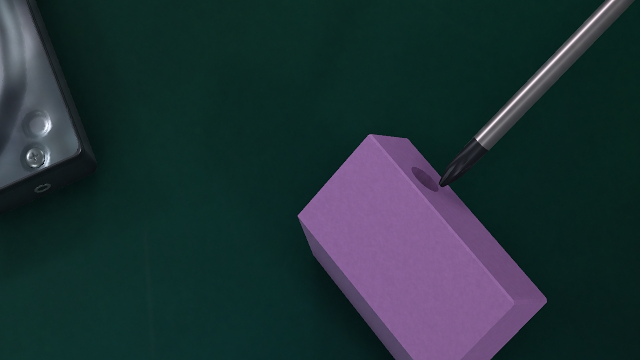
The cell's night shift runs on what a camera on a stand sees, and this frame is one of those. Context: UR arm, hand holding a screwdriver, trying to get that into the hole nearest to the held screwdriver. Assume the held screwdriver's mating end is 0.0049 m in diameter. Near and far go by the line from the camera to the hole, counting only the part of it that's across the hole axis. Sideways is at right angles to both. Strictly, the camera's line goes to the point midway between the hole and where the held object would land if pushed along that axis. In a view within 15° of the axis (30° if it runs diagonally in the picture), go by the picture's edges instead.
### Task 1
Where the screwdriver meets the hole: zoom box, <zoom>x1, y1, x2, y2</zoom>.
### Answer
<zoom>380, 100, 530, 250</zoom>
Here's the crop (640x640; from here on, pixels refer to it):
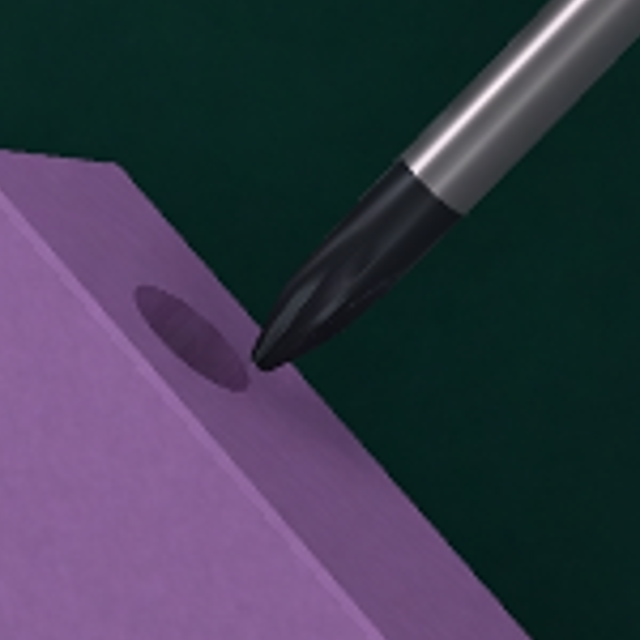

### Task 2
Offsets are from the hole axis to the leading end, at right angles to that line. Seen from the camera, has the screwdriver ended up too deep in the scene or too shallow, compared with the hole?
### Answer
Too deep

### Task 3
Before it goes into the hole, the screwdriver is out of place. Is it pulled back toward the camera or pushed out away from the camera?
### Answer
Pushed out

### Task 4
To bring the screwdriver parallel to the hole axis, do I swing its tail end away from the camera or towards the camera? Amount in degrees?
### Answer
towards, 7 deg

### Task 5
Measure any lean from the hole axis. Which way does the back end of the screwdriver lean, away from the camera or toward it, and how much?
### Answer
Away from the camera, 7 degrees.

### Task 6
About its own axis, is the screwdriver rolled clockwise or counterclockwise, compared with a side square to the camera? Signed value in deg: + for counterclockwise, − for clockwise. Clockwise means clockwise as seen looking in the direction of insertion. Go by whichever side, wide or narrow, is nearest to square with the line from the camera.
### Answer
-21

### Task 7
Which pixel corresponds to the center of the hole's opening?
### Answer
(192, 338)

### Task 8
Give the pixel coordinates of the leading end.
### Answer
(258, 365)

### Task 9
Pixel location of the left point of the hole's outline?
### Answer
(135, 286)

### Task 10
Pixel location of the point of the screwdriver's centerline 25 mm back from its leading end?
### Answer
(576, 42)

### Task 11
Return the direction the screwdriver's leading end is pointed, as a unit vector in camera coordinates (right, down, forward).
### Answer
[-0.67, 0.70, 0.24]

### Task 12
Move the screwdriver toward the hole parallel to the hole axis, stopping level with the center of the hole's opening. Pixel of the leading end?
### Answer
(248, 376)

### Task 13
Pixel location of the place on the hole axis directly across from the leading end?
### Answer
(201, 327)
